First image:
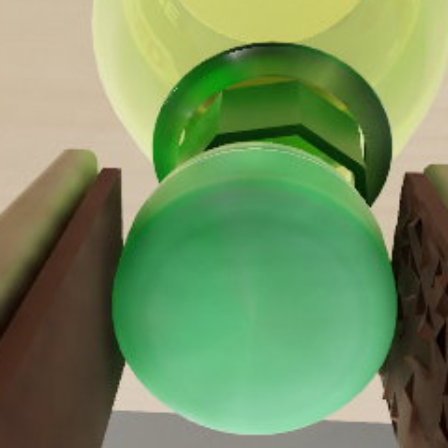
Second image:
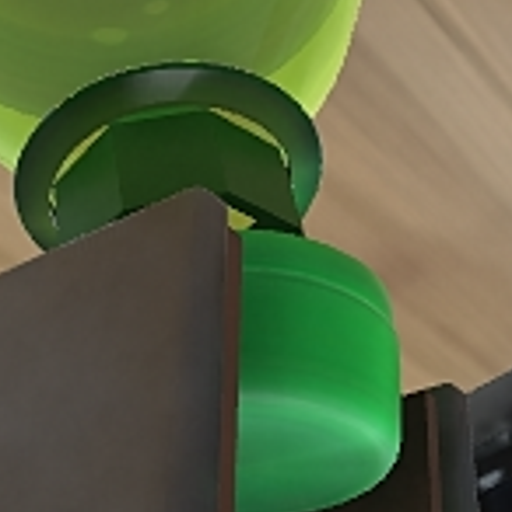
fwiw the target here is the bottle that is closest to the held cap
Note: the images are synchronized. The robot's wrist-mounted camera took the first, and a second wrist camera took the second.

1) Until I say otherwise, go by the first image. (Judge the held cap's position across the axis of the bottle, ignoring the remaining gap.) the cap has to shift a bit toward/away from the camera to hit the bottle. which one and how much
toward, 3.3 mm
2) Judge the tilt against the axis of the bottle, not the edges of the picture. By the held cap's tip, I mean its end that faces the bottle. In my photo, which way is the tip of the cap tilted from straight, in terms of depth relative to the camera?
Away from the camera
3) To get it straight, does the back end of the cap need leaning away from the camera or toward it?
Away from the camera
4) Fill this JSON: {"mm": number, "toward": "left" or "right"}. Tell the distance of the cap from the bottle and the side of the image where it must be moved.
{"mm": 2.0, "toward": "right"}
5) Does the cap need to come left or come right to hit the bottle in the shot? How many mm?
Right, 2.0 mm
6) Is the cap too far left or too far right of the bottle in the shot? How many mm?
Left, 2.0 mm
